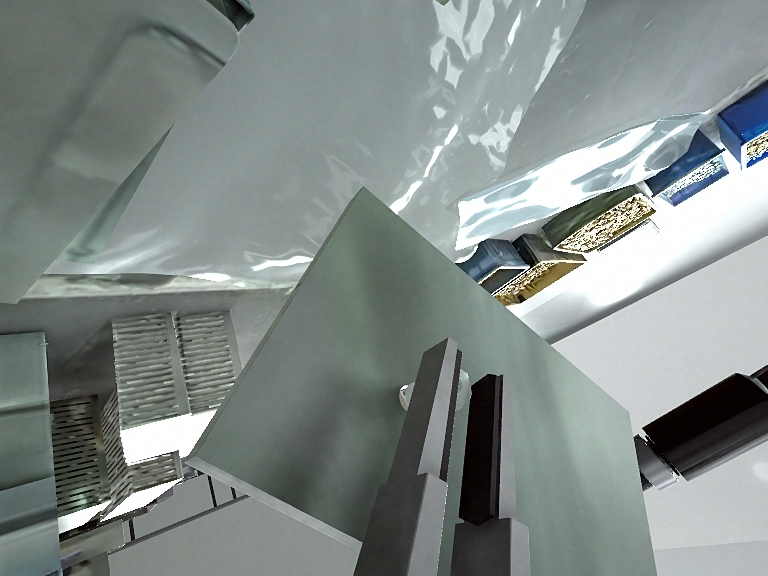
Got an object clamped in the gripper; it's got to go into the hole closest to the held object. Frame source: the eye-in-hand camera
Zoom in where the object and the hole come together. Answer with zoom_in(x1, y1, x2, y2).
zoom_in(370, 360, 470, 460)
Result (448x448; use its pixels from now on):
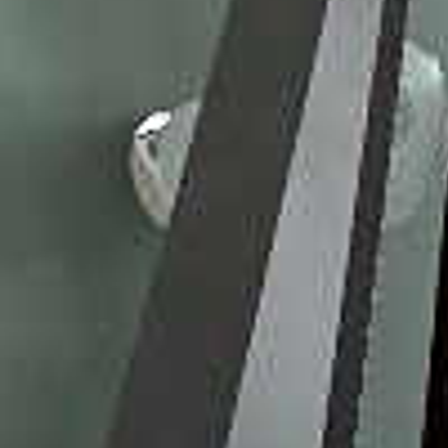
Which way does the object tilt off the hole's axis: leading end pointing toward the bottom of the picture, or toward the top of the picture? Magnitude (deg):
2.9 deg up
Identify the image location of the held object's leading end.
(203,164)
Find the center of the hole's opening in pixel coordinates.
(180,174)
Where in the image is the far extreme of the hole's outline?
(222,158)
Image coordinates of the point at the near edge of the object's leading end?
(156,181)
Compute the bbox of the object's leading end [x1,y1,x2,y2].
[152, 102, 253, 228]
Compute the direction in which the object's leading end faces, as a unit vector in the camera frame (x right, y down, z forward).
[-0.52, 0.38, 0.77]
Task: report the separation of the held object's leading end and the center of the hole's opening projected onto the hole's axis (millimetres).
3.4
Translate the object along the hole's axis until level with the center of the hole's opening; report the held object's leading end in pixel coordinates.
(179,173)
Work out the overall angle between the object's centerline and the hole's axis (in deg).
7.3
